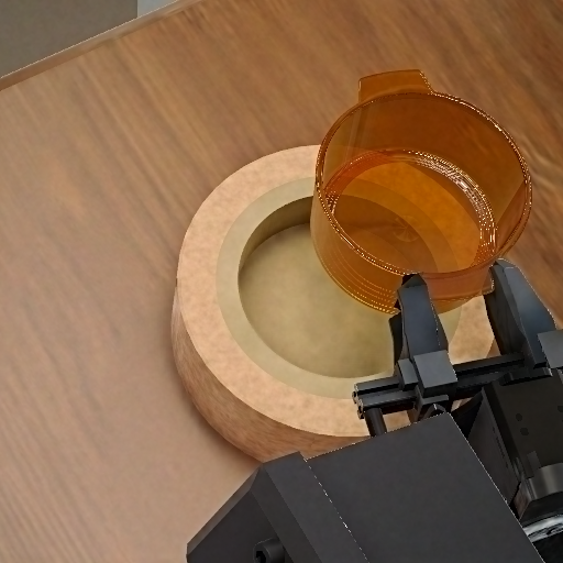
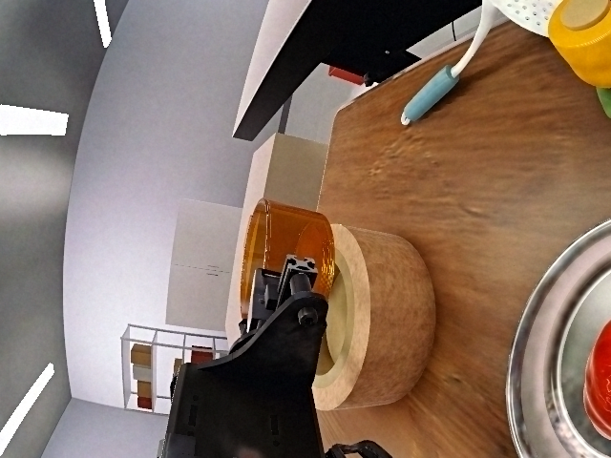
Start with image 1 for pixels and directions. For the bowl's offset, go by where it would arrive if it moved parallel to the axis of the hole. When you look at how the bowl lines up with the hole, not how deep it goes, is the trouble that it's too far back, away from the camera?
Yes

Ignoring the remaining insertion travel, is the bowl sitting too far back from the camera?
Yes.

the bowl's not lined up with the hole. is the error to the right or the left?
to the right
